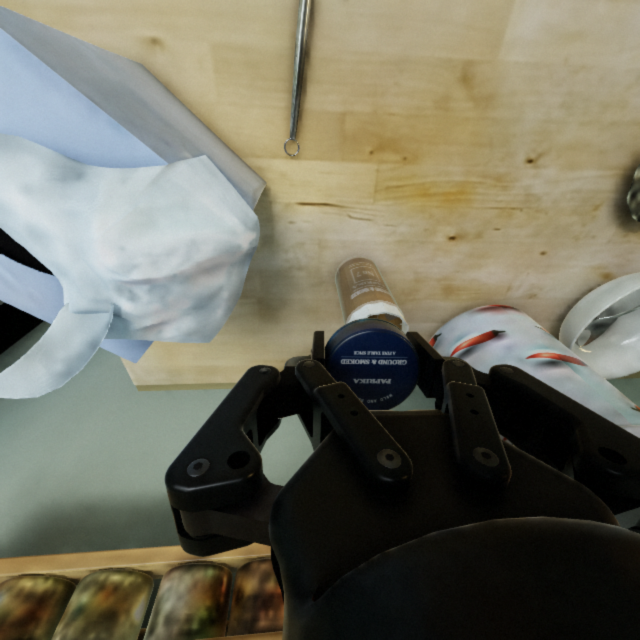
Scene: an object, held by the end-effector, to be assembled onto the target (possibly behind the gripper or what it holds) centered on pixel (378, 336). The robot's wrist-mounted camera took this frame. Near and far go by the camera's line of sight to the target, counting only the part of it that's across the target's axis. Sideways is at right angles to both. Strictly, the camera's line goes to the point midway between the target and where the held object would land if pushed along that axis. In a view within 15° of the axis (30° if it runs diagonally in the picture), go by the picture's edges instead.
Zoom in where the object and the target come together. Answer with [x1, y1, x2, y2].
[210, 240, 430, 460]
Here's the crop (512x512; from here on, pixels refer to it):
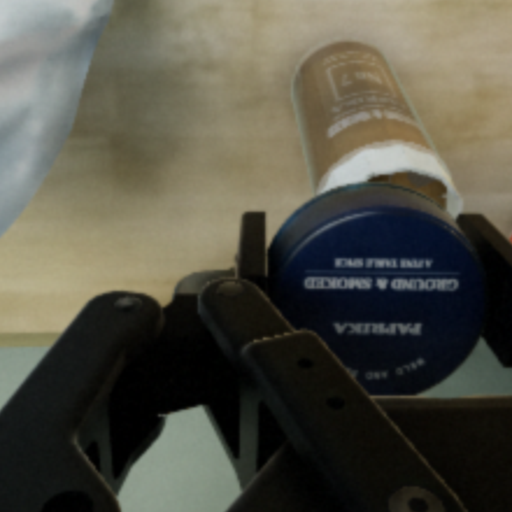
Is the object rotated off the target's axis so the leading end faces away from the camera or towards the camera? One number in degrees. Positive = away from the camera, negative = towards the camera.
16
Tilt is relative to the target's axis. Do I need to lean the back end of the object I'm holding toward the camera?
No.
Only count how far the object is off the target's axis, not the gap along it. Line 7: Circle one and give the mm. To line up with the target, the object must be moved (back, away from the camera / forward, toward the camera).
Back, away from the camera, 25 mm
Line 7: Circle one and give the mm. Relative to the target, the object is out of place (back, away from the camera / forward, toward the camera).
Forward, toward the camera, 25 mm
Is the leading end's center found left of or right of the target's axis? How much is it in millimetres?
left, 12 mm
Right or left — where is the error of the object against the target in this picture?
Left
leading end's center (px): (366,279)
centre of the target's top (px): (393,225)
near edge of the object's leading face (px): (331,188)
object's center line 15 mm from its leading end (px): (377,310)
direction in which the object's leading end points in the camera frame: [-0.02, -0.33, 0.95]
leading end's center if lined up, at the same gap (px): (433,327)
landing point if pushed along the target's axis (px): (336,180)
